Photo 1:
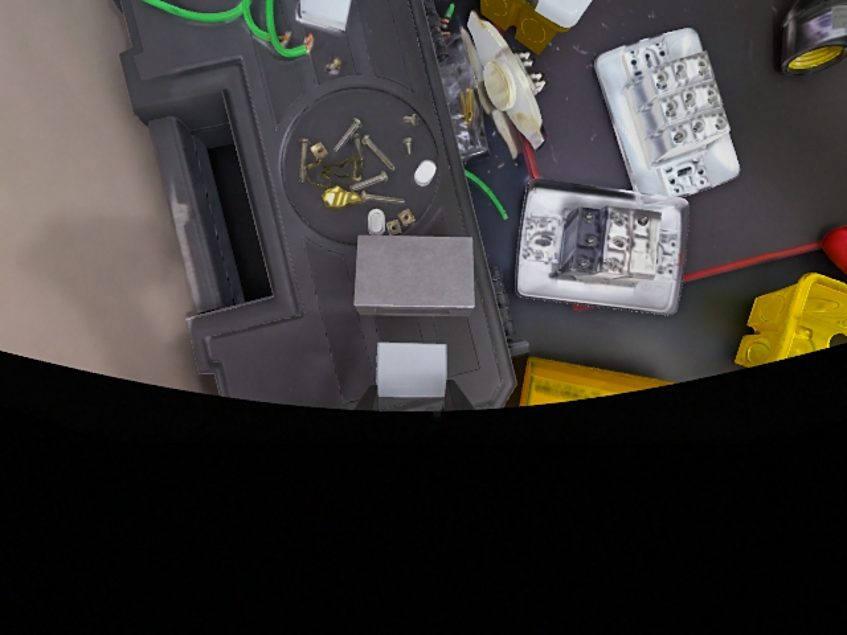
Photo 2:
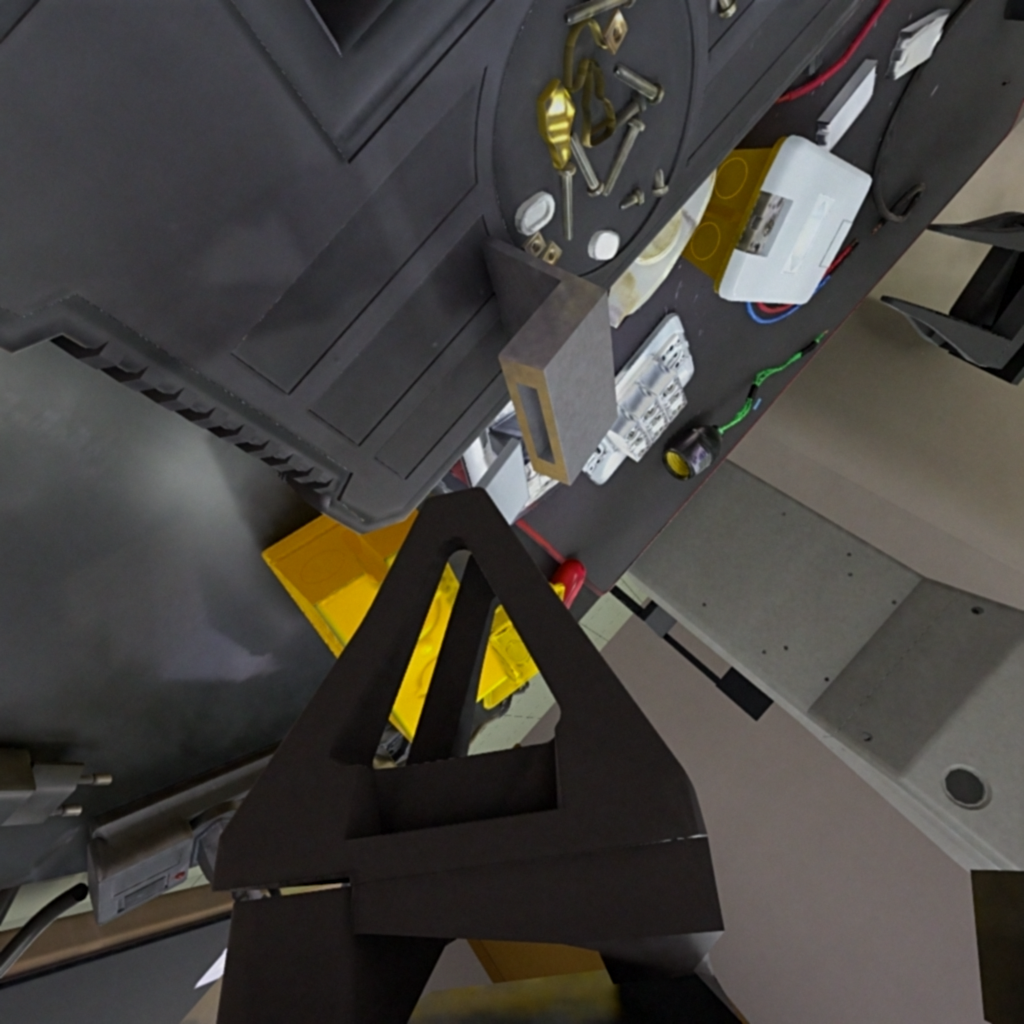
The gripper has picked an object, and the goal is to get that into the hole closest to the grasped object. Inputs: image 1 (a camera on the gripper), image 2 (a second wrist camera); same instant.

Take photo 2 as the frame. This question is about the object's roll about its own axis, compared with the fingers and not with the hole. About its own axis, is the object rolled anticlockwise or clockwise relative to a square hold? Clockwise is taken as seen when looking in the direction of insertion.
Clockwise
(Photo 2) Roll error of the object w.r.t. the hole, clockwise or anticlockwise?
Clockwise
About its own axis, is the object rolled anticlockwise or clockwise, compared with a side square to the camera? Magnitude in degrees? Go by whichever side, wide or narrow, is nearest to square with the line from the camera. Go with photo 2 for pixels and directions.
24° anticlockwise
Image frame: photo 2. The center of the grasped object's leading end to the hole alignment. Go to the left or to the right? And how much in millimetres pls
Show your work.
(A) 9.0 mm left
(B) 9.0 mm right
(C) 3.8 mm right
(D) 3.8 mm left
Leading end at (521, 469), hole at (537, 426)
Gap along the axis ≈ 14.7 mm
Pushed straight in, it lands at (550, 431)
Its miss has a component of 13.6 px to the right
Scale that way ≈ 3.58 px/mm
Offset = 13.6 / 3.58 = 3.8 mm
Final answer: D
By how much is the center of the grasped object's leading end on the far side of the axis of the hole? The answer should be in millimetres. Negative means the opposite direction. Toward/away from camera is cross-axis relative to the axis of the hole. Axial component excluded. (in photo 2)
-2.4
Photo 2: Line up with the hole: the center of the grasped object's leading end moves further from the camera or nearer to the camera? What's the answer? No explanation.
Further
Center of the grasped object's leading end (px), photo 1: (412, 343)
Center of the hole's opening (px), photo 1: (412, 311)
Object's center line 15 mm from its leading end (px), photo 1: (412, 381)
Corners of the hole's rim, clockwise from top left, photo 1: (374, 308), (450, 309), (449, 314), (375, 313)
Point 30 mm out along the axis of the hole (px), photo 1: (411, 383)
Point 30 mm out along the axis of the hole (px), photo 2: (476, 506)
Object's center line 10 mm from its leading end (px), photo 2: (501, 497)
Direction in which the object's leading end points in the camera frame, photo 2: [0.55, -0.76, 0.35]
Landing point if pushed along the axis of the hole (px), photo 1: (412, 308)
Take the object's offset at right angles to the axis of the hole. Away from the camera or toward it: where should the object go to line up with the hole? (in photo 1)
Away from it
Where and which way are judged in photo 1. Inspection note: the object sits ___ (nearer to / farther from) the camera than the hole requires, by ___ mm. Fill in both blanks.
Nearer to, 4.5 mm
